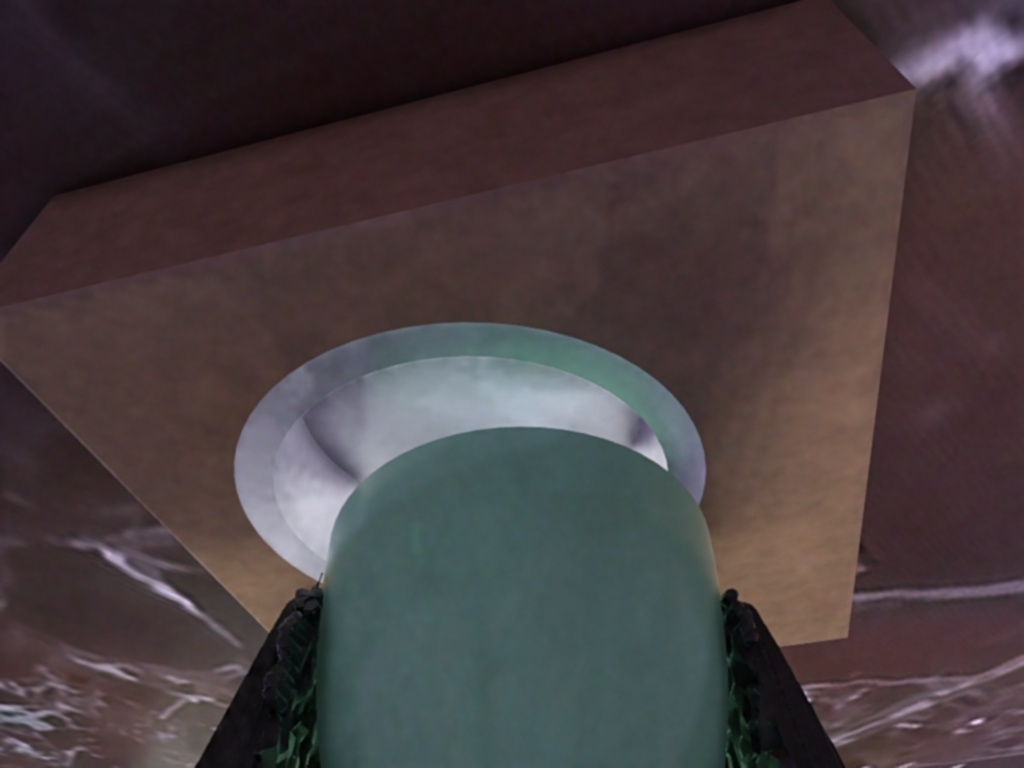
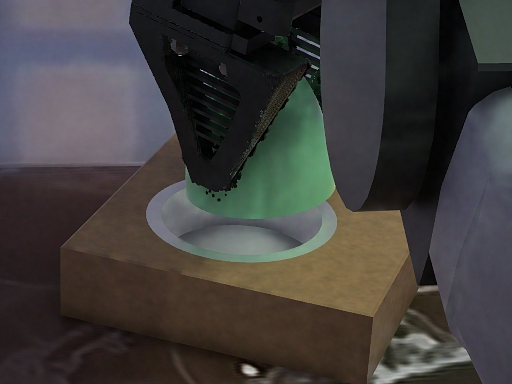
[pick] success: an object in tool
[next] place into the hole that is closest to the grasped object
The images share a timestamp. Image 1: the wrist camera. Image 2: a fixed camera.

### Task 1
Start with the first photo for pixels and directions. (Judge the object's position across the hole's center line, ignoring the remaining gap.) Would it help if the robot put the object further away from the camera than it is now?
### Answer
No
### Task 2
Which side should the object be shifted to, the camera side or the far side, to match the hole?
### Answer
The camera side, 3.4 mm.
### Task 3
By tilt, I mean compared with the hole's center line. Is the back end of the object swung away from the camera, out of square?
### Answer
No
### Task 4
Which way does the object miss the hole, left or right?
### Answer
right
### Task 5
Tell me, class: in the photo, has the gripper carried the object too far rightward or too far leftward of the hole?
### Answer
It has carried it too far rightward.
